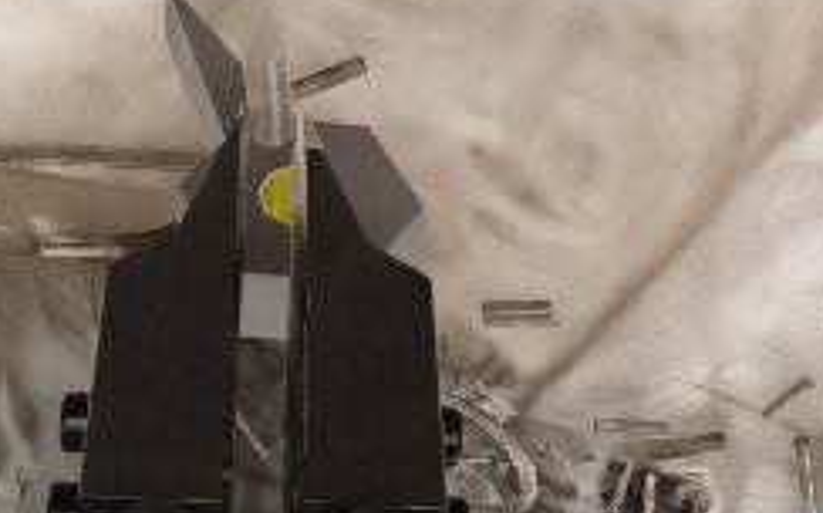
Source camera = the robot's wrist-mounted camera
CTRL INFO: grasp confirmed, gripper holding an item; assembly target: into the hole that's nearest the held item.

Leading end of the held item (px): (273, 135)
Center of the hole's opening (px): (300, 195)
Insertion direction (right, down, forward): [-0.03, 0.70, 0.72]
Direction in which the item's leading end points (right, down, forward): [0.08, 0.73, 0.67]
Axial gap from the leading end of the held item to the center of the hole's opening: 28 mm
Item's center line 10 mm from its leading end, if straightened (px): (275, 65)
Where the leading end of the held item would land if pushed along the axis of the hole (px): (269, 305)
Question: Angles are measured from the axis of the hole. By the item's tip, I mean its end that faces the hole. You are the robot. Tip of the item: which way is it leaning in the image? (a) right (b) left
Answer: a
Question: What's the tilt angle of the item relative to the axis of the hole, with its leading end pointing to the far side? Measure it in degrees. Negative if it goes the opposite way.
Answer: -3
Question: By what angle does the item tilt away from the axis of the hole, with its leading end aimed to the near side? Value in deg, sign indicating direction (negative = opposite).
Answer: 3
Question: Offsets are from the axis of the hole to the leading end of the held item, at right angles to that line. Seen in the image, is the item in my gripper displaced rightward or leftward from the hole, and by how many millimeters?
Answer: Leftward, 3 mm
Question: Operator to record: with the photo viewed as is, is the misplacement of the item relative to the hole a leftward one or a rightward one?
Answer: Leftward
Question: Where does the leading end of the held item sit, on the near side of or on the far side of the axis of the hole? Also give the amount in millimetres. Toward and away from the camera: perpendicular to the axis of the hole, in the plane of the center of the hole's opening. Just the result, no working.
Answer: Near side, 17 mm
